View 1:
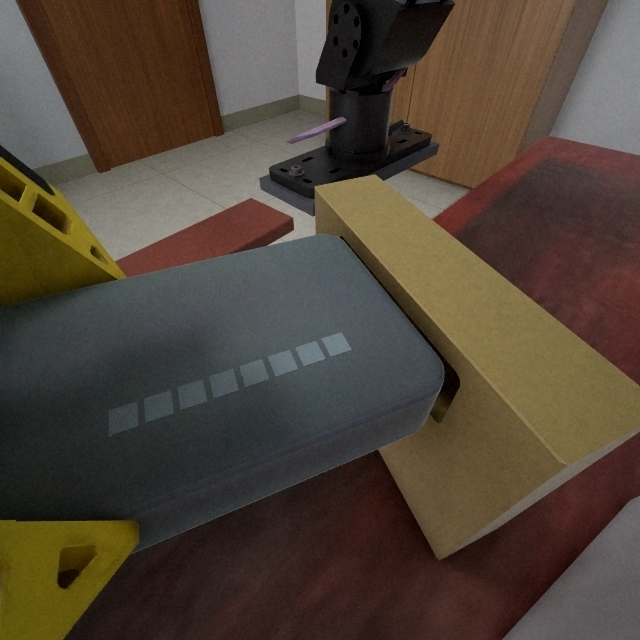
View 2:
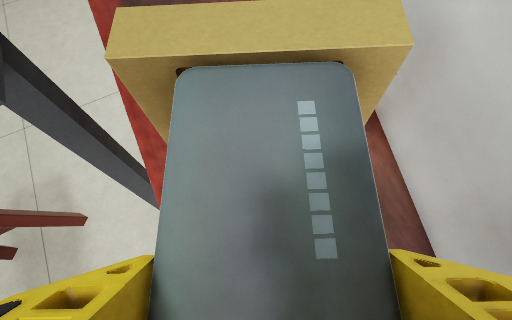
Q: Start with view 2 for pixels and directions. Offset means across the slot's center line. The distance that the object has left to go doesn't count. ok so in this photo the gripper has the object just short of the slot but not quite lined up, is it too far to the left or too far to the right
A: too far to the right

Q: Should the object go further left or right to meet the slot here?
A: left

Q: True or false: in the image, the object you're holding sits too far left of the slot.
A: False

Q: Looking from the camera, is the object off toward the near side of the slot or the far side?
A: Near side
